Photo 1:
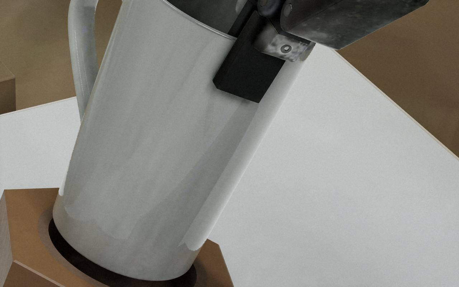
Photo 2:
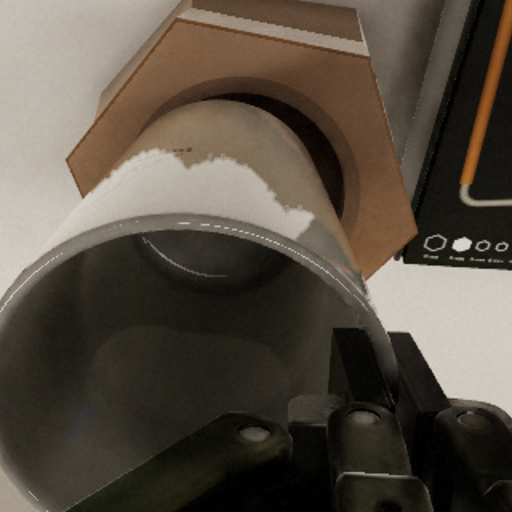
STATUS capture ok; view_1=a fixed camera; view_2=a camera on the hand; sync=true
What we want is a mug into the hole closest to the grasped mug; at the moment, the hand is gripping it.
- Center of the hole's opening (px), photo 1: (123, 251)
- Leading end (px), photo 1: (123, 234)
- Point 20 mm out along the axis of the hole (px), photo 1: (138, 215)
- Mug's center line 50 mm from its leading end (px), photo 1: (162, 146)
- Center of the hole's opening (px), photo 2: (240, 196)
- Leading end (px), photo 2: (219, 199)
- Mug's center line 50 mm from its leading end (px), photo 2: (210, 257)
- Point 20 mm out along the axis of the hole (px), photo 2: (235, 215)
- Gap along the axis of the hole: 5 mm
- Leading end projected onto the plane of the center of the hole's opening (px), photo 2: (220, 195)
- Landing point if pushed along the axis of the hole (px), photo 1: (119, 243)

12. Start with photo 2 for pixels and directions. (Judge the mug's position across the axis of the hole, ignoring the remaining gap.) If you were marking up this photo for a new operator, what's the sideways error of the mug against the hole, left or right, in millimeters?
Left, 7 mm

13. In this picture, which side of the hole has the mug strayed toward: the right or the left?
It has strayed toward the left.

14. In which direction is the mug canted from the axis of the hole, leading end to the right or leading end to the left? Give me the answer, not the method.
Left

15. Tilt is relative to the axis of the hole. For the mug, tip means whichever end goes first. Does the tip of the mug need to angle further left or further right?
Further right

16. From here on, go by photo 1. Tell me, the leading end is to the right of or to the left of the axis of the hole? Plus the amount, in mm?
Left, 3 mm

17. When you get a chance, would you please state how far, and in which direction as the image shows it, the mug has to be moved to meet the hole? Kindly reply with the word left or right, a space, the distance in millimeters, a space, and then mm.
right 3 mm
